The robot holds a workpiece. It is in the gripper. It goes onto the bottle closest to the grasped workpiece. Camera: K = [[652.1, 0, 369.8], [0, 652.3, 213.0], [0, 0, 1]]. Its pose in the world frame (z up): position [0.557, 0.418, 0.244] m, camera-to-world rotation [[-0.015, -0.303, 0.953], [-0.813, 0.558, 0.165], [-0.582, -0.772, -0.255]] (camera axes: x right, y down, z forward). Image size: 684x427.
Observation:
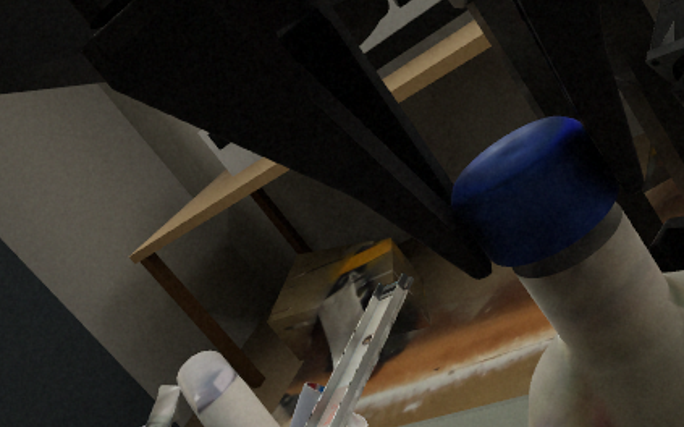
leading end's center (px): (550, 217)
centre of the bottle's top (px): (564, 237)
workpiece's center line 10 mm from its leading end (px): (522, 178)
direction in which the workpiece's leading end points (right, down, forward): [0.60, 0.76, 0.27]
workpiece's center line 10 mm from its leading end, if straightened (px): (523, 177)
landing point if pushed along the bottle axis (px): (565, 241)
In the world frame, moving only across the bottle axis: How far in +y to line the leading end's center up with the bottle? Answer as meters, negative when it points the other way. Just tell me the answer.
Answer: 0.000
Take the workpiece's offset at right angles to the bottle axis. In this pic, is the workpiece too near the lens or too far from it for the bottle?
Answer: Too near
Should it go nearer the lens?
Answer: No
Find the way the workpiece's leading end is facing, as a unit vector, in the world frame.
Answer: [0.02, -0.02, -1.00]
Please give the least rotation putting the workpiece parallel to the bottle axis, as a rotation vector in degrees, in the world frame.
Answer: [1, 1, 0]
